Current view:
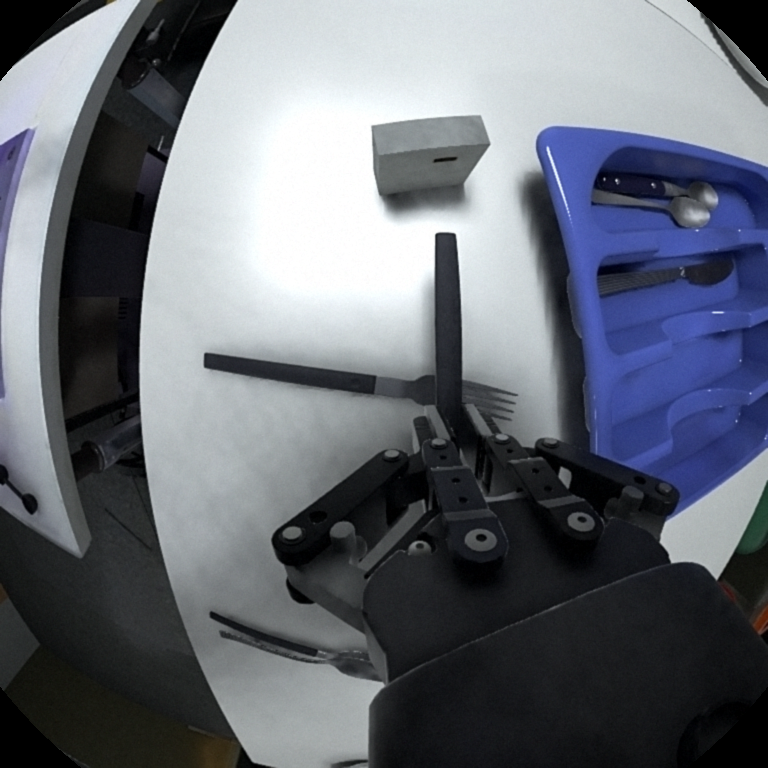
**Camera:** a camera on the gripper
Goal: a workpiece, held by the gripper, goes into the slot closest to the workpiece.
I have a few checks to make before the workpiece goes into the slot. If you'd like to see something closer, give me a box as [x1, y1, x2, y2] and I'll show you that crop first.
[340, 130, 530, 320]
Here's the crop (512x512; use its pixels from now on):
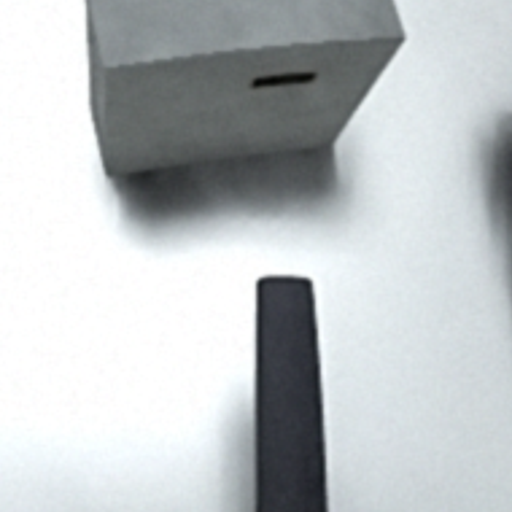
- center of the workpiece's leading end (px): [283, 276]
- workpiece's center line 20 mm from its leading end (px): [288, 391]
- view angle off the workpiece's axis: 80°
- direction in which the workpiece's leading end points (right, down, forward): [-0.04, -0.96, -0.27]
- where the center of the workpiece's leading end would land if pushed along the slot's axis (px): [232, 73]
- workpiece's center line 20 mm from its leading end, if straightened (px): [308, 389]

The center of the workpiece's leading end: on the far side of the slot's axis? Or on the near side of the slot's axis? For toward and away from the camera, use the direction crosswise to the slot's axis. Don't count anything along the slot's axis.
near side

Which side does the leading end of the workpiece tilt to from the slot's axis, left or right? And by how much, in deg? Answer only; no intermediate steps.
10° right

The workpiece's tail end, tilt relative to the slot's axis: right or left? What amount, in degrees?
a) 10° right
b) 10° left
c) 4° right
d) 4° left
b

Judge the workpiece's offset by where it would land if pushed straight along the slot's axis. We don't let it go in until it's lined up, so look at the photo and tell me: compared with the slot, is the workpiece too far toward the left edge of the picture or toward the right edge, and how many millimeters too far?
Toward the left edge, 8.6 mm
